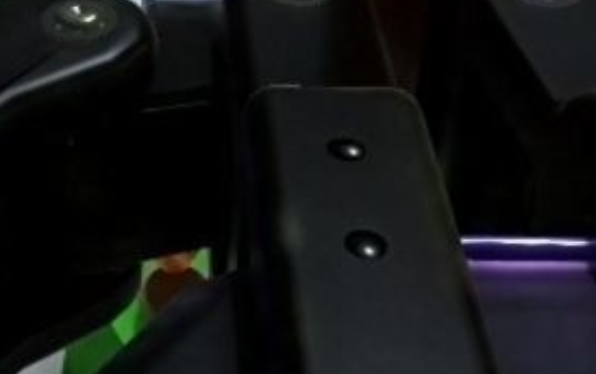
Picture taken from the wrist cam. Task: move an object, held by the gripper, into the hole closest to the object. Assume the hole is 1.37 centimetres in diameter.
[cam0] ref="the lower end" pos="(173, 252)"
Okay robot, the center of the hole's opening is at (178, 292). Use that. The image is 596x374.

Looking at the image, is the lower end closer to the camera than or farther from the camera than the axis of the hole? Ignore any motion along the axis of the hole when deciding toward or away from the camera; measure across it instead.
Farther
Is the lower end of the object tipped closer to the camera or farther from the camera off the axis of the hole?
Farther
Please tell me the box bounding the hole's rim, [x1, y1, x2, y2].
[145, 263, 211, 322]
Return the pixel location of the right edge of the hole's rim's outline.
(211, 301)
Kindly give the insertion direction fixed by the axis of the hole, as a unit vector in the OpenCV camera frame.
[-0.07, 0.67, 0.73]
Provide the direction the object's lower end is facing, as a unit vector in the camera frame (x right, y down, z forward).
[-0.03, 0.35, 0.94]
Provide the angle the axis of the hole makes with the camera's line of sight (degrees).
32.1°
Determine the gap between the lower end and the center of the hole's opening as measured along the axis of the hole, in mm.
6.2 mm
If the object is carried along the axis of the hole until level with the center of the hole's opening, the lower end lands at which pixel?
(169, 268)
